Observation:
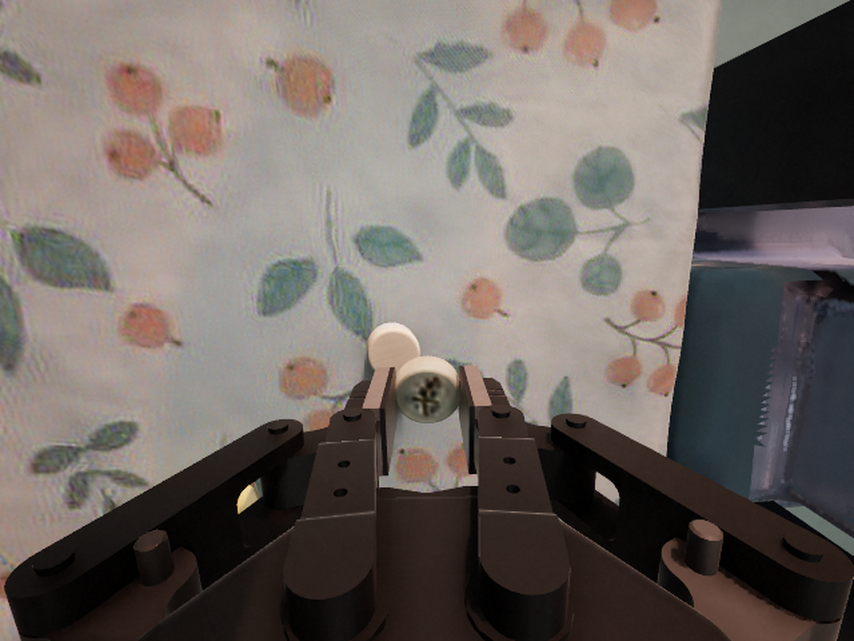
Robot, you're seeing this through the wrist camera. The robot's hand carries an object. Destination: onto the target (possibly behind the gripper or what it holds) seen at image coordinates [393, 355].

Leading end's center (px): (427, 382)
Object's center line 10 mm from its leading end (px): (427, 397)
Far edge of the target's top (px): (398, 379)
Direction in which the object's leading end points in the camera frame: [0.01, -0.42, 0.91]
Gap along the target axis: 37.8 mm
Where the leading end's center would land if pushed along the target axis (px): (419, 354)
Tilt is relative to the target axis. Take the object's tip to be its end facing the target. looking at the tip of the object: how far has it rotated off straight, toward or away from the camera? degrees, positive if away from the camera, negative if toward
-12°
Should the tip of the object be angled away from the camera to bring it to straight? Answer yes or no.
yes
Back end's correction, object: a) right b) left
a
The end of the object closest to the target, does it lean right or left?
It leans right.
